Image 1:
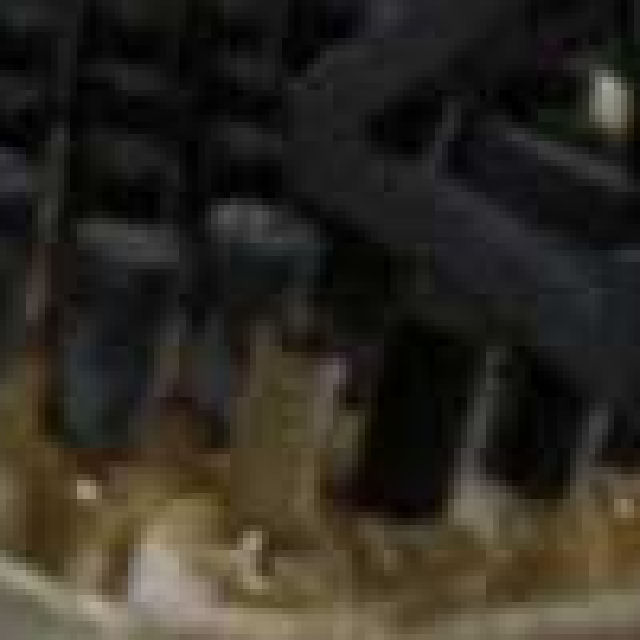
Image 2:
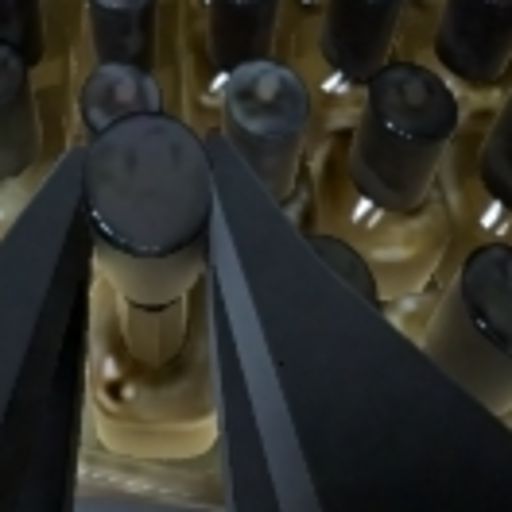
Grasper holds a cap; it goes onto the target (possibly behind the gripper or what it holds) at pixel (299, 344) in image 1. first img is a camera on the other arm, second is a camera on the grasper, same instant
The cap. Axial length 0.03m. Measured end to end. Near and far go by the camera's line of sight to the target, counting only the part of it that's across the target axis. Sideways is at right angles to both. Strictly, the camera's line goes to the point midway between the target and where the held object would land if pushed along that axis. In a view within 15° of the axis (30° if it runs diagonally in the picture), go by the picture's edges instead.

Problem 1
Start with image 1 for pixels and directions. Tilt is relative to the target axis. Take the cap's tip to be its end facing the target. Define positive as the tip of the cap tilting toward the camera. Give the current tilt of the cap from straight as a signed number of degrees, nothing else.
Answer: -5
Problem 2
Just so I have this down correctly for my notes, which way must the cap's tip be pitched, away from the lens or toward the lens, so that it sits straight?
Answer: Toward
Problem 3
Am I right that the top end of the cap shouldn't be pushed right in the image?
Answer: Yes
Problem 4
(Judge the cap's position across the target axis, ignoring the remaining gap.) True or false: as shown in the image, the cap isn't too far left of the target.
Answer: True
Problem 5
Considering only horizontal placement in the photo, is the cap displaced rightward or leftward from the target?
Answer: It's displaced rightward.
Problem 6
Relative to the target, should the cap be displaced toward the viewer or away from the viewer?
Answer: Away from the viewer
